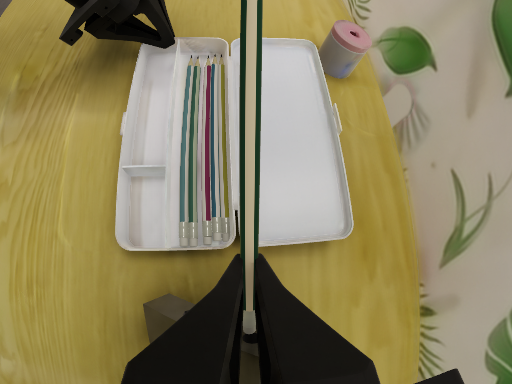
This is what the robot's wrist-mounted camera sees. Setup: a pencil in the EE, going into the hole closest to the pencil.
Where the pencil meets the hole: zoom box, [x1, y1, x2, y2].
[210, 260, 310, 360]
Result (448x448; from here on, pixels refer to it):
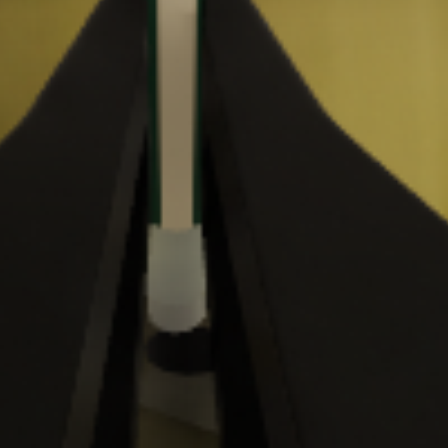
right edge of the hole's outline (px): (235, 349)
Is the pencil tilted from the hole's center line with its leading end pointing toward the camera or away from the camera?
away
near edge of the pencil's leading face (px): (176, 335)
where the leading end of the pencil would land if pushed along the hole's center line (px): (176, 336)
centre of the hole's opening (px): (189, 349)
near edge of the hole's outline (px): (189, 375)
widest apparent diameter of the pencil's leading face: 57 px
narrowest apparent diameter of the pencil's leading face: 42 px
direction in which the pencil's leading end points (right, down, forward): [-0.01, 0.94, 0.34]
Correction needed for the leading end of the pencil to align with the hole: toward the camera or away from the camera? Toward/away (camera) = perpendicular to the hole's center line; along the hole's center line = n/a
toward
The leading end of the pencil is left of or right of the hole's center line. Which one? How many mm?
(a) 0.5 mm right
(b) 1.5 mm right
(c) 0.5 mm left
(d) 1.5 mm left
d
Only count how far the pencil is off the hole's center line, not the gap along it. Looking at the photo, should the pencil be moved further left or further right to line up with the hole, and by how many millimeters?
Further right, 1.5 mm
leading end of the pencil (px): (176, 314)
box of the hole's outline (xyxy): [144, 324, 235, 375]
